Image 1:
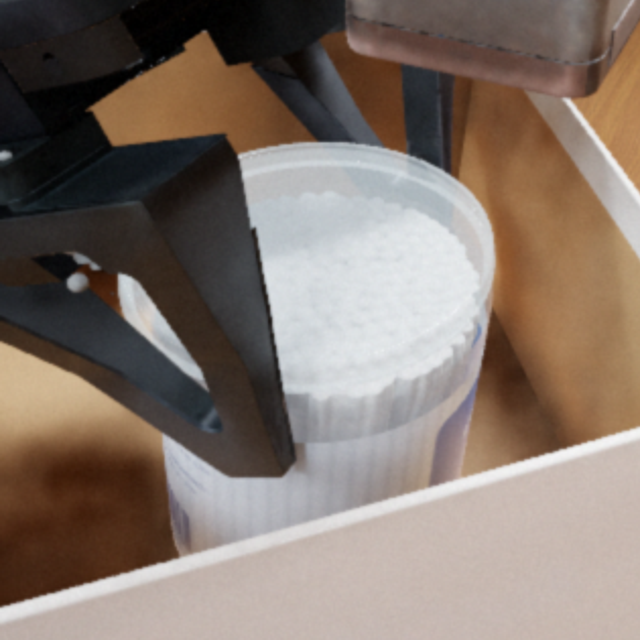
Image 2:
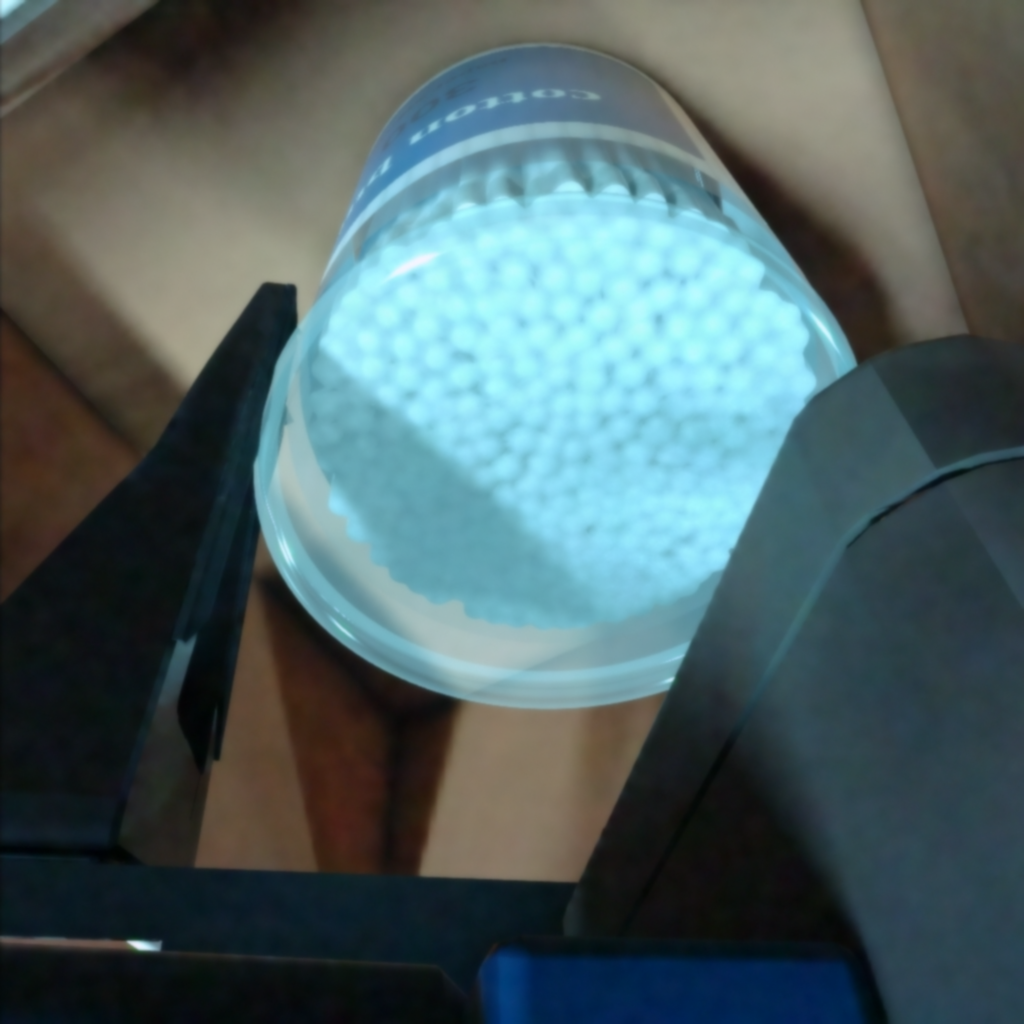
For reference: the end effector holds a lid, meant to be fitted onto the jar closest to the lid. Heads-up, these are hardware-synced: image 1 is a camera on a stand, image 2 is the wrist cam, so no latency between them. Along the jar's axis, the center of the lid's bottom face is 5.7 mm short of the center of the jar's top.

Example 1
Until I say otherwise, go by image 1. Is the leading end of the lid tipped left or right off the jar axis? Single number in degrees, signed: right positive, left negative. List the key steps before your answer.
Leading end at x=318, y=259
10 mm back along its center line: x=316, y=226
If it were straight, that would be at x=319, y=226
The difference has a component of 3.3 px left
At about 4.71 px/mm, that's 3.3 / 4.71 = 0.7 mm
Its back end leans asin(0.7 / 10) = 4° that way, so its leading end points right
=> 4
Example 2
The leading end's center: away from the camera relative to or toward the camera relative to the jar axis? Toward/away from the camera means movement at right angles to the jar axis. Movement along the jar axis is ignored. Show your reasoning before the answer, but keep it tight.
Image 1: leading end at x=318, y=259, jar at x=331, y=282
Image 2: leading end at x=561, y=483, jar at x=562, y=440
Let g be the gap along the axis, d the offset away from image 1's camera, and s the offset to the right in image 1
s ≈ -3.1 mm
In image 1 it looks 5.1 mm out along the axis: 0.73 g + 0.68 d + 0.01 s = 5.1
In image 2 it looks -1.0 mm across the axis (right is positive): -0.99 d - 0.15 s = -1.0
Solving: g = 5.7 mm, d = 1.5 mm
=> away
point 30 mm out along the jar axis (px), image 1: x=336, y=180
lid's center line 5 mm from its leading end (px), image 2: x=563, y=507
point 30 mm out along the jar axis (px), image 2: x=580, y=577
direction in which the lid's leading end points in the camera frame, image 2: [-0.03, -0.63, 0.77]
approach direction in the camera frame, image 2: [-0.02, -0.58, 0.82]
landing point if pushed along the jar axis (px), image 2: x=558, y=461
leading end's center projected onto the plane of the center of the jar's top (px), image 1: x=317, y=277
